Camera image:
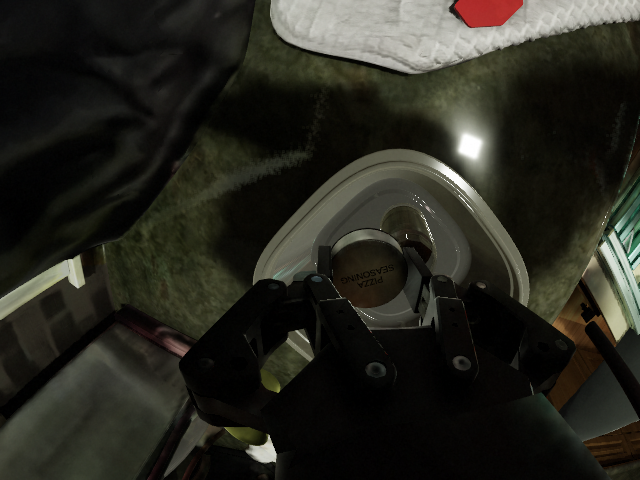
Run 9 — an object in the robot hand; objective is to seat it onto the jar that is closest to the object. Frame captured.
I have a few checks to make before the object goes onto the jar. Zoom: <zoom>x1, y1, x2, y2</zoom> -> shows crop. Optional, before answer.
<zoom>230, 130, 450, 350</zoom>
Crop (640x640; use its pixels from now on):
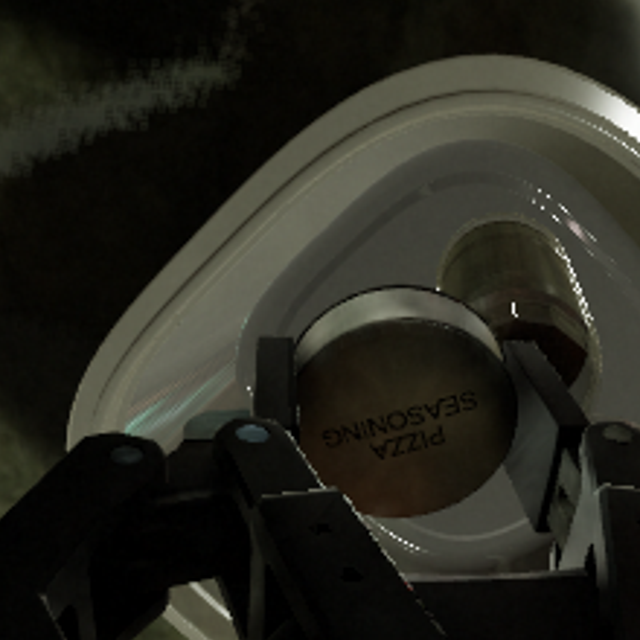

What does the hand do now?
Swing the object's tail end 9° left and 4° toward the camera, pivoting on its leading end. Shift the object 26.1 mm right and 11.8 mm away from the camera. Then push it straight on.
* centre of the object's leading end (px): (396, 387)
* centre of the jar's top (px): (520, 392)
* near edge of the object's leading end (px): (392, 283)
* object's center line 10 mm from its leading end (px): (400, 414)
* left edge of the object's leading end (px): (283, 395)
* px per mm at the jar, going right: 4.4
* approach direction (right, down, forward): [0.21, -0.36, 0.91]
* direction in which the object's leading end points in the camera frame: [0.06, -0.42, 0.91]
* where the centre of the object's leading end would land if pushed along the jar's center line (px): (403, 344)
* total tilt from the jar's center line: 10°
